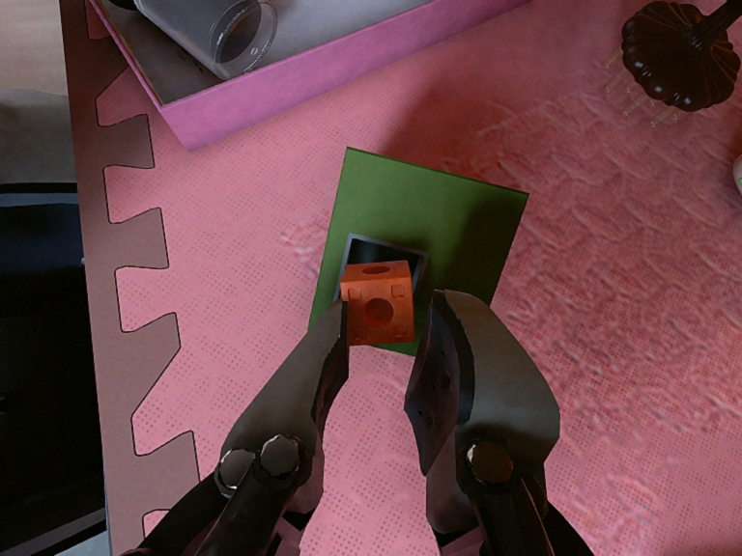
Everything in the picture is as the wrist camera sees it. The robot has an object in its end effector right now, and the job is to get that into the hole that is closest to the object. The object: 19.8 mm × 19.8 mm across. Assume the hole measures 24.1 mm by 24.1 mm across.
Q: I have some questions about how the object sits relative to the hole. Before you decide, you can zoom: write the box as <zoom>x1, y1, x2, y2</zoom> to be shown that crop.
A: <zoom>290, 220, 460, 390</zoom>
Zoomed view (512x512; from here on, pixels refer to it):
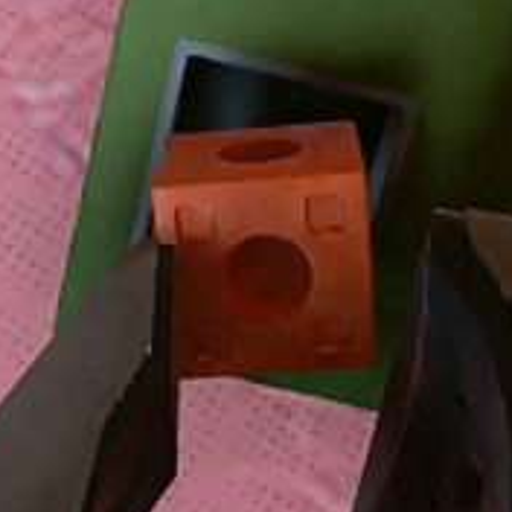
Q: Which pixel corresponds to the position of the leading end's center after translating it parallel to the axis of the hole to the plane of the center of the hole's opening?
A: [269, 212]
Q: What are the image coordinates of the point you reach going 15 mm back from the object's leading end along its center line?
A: [267, 261]
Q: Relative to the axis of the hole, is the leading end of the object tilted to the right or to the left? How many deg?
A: 0°
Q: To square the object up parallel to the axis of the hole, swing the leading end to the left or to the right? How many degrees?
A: 0°
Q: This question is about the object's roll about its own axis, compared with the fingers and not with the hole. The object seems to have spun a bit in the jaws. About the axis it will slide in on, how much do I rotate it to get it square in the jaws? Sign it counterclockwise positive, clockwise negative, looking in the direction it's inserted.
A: -8°
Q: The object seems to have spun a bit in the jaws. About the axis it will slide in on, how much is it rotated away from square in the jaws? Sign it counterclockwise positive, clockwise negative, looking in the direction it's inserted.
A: 8°
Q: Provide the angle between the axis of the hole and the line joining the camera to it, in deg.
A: 16°
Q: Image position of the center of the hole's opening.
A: [269, 185]
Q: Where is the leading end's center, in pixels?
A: [269, 213]
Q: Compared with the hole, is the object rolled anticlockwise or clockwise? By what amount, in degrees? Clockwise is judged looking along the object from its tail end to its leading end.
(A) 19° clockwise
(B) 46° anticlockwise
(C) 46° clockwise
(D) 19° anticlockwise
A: D
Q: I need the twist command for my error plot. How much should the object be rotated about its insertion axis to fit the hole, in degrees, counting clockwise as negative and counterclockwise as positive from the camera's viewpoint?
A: -19°
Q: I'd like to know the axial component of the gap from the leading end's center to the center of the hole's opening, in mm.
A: 1 mm
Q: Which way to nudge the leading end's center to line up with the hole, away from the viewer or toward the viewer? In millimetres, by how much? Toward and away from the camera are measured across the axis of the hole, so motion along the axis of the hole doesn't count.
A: Toward, 3 mm
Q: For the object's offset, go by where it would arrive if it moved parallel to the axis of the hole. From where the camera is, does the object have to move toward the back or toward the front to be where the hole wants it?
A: front
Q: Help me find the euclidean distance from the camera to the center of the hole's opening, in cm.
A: 12.4 cm
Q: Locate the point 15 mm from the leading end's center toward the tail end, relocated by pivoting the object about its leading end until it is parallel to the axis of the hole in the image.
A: [267, 260]
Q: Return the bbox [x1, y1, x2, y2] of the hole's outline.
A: [139, 52, 405, 310]
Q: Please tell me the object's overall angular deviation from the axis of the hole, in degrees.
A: 1°
